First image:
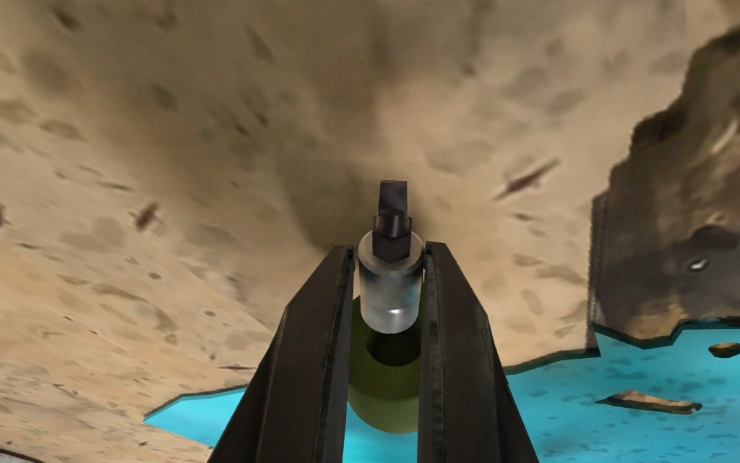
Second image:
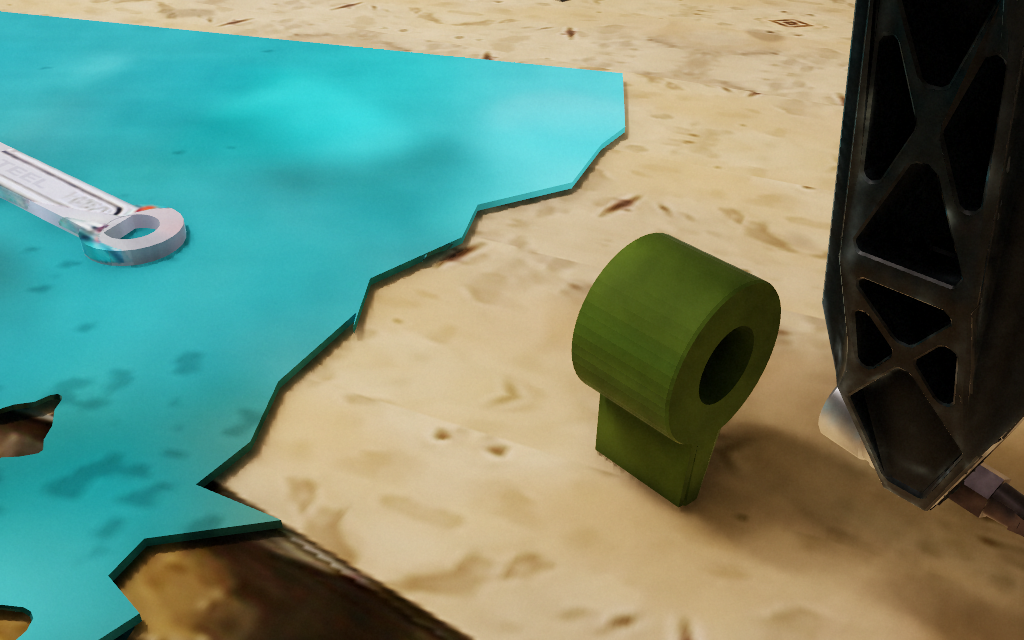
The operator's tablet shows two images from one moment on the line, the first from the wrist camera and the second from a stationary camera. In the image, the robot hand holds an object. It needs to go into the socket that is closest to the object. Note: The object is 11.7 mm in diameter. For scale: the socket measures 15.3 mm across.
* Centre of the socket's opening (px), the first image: (395, 336)
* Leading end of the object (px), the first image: (389, 309)
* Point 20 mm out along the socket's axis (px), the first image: (390, 291)
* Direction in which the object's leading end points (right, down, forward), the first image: [0.01, 0.67, 0.74]
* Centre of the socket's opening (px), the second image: (727, 365)
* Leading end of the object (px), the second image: (840, 400)
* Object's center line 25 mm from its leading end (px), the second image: (991, 496)
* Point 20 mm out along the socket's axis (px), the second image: (829, 422)
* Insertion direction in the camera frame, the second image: [-0.68, -0.43, 0.60]
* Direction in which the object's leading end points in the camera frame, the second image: [-0.62, -0.48, 0.62]
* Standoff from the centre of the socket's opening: 20.8 mm
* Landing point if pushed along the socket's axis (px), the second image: (731, 341)
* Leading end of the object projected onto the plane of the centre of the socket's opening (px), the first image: (394, 356)
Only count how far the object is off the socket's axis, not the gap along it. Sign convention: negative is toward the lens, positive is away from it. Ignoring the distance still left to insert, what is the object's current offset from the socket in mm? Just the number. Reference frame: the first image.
-5.0
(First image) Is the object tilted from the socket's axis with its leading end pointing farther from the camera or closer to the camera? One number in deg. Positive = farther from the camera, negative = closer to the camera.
-1.1
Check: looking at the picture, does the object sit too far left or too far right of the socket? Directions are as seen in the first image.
Too far left
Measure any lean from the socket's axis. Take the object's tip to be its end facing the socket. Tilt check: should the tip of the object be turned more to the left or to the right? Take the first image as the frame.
right
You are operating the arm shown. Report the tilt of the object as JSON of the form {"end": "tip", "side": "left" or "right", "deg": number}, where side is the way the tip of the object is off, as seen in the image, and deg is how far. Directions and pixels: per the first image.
{"end": "tip", "side": "left", "deg": 4.5}
